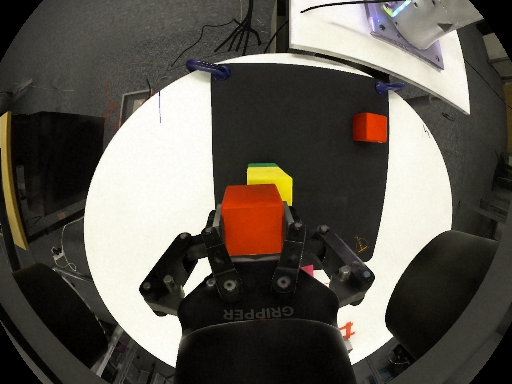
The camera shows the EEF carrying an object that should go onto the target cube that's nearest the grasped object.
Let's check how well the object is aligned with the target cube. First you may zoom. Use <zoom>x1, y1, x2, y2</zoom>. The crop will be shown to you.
<zoom>180, 140, 310, 270</zoom>
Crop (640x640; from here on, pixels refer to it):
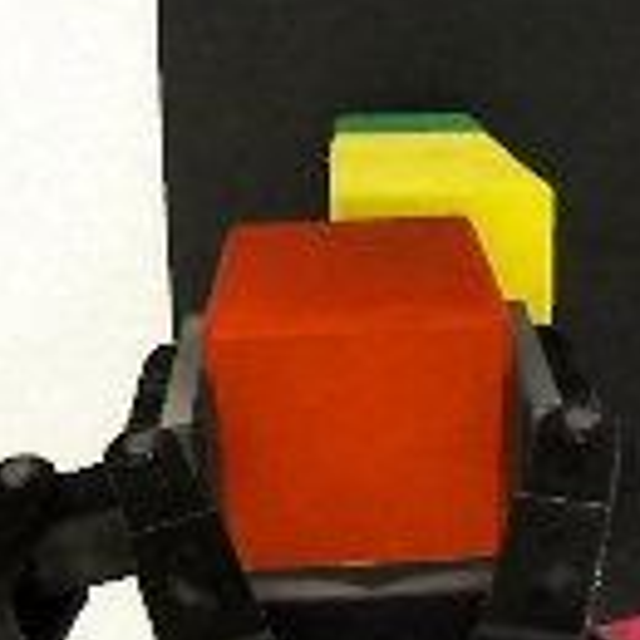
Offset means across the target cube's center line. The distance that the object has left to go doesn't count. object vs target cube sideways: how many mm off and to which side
20.6 mm, left
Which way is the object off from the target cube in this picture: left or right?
left
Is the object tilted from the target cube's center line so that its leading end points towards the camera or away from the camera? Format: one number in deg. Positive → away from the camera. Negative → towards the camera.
-7.7
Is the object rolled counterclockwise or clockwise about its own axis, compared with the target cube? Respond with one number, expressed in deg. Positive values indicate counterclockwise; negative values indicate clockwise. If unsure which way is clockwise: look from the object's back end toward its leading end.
0.9
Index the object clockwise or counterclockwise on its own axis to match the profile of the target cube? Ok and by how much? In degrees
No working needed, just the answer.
Clockwise, 0.9 degrees
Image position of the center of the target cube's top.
(445, 296)
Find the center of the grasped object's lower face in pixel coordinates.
(355, 327)
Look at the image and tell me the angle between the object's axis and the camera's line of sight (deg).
25.6 degrees
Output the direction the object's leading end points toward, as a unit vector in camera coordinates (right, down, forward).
[-0.04, -0.36, 0.93]
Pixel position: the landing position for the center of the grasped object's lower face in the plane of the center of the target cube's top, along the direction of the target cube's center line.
(354, 312)
